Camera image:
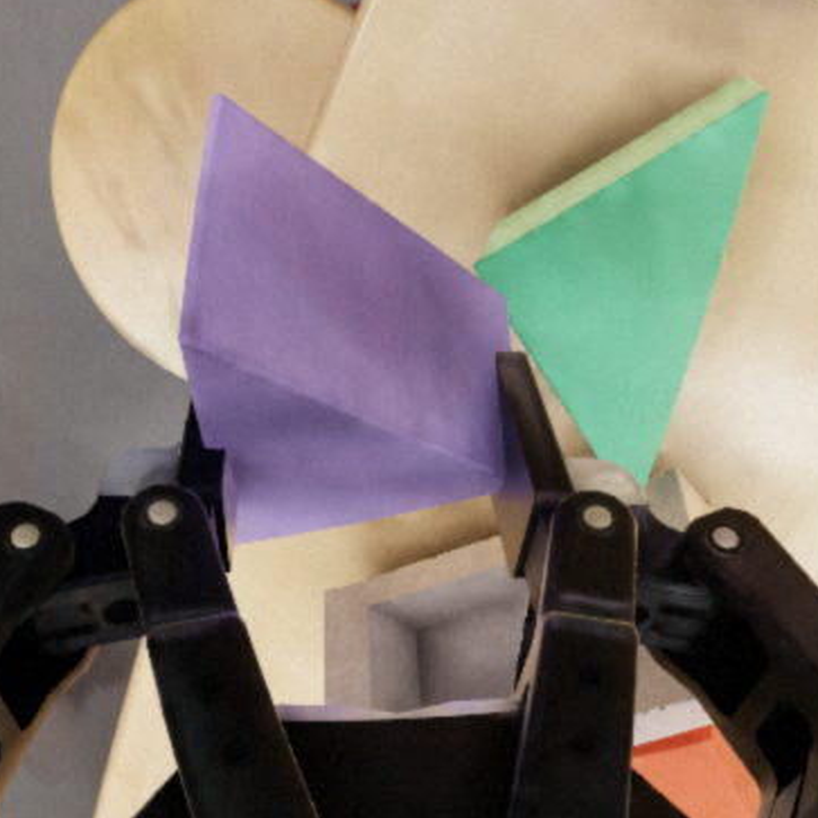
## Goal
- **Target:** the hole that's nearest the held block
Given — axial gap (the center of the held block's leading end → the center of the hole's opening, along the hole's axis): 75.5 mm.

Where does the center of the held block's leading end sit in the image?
(360, 433)
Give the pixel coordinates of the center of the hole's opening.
(486, 636)
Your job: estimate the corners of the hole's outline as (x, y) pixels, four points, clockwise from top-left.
(367, 605), (605, 527), (633, 667), (371, 732)
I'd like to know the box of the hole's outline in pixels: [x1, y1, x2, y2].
[367, 527, 633, 732]
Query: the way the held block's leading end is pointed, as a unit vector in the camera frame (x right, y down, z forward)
[0.57, 0.44, 0.69]
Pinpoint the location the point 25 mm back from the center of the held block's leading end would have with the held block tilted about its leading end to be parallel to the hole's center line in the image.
(279, 372)
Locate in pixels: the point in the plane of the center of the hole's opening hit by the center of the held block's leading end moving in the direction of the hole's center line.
(532, 556)
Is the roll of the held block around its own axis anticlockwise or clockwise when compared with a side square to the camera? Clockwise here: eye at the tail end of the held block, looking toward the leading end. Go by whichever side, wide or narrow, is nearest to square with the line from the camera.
anticlockwise
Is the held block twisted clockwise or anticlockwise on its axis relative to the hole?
clockwise
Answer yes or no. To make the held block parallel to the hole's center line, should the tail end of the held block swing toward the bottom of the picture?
no
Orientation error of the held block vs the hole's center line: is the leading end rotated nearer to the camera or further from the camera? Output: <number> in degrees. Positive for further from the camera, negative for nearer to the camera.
+4.6
